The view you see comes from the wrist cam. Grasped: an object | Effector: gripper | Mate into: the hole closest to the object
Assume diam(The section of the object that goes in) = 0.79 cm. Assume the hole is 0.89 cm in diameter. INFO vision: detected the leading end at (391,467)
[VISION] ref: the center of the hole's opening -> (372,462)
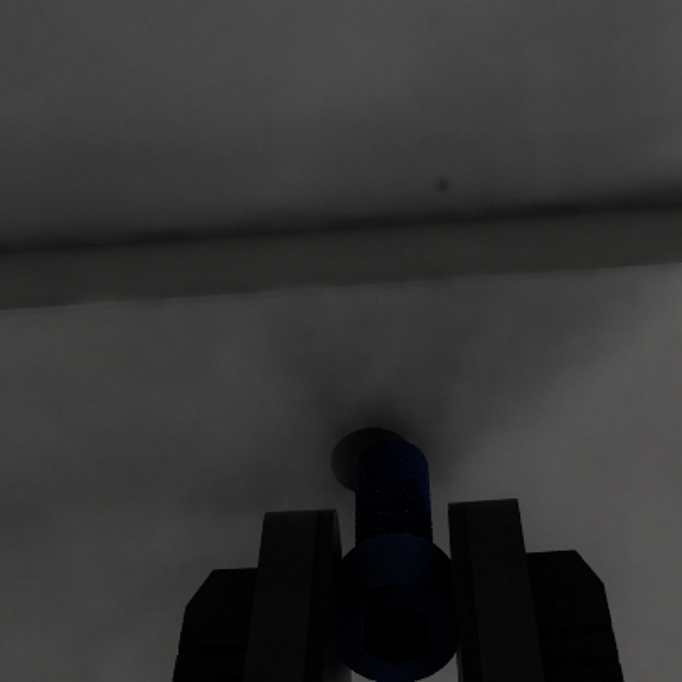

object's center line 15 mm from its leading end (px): (394,551)
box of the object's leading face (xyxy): [355, 436, 428, 497]
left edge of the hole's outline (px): (331,464)
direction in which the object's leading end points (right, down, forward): [-0.04, -0.47, 0.88]
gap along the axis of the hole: 1.5 mm
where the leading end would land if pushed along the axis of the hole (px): (391,458)
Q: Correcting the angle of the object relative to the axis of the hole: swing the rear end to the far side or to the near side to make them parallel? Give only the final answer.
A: far side
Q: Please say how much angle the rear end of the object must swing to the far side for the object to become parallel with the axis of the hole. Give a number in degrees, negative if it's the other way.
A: 2.8
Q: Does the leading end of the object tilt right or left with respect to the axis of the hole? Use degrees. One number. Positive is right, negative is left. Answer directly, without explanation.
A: 0.9
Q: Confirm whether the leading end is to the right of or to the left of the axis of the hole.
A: right
